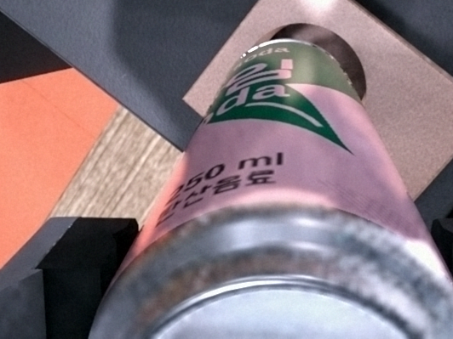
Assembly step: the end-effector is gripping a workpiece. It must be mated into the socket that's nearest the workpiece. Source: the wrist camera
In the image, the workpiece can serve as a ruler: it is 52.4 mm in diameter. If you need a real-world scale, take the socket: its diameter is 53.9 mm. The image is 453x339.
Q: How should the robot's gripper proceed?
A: Tilt the workpiece's tail end 10° left and 5° up in the image, pivoting on its leading end. Move the workpiece 3.7 mm right and 4.0 mm up in the image. Then guide it straight in.
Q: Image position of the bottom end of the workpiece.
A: (286, 102)
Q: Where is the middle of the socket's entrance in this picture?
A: (301, 86)
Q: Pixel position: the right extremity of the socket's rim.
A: (366, 89)
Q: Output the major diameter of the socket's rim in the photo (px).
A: 129
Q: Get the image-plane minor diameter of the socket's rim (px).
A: 124
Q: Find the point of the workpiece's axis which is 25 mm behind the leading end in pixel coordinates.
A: (286, 124)
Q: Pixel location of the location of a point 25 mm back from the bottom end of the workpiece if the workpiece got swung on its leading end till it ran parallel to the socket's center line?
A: (273, 118)
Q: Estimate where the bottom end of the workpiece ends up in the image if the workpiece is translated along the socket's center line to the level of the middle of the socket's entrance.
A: (292, 96)
